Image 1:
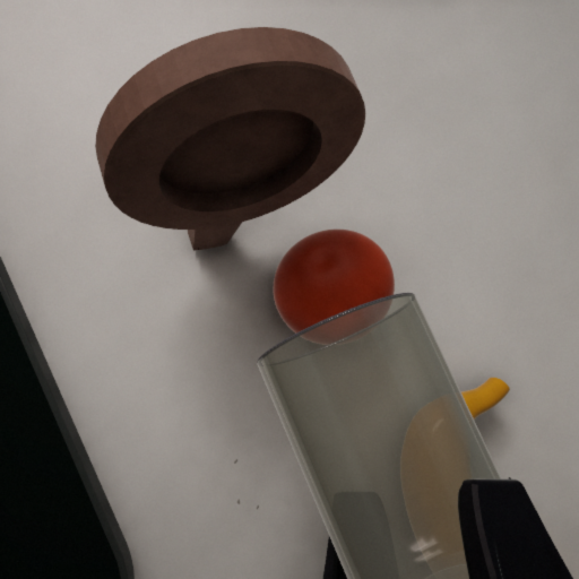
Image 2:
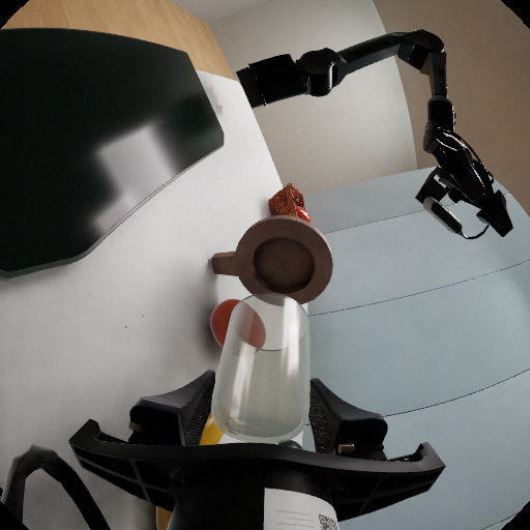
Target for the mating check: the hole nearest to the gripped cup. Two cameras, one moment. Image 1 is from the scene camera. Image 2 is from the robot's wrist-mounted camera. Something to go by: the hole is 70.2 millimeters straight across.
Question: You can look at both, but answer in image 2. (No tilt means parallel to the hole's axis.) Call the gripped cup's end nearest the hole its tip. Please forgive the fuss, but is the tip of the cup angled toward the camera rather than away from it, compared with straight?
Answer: No
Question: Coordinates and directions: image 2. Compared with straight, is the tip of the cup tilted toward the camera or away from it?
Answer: The tip is tilted 2° away from the camera.
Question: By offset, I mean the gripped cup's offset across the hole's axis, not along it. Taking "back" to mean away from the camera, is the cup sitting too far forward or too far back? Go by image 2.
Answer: too far back
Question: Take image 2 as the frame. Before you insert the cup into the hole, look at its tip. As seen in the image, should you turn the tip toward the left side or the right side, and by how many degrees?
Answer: The right side, 6 degrees
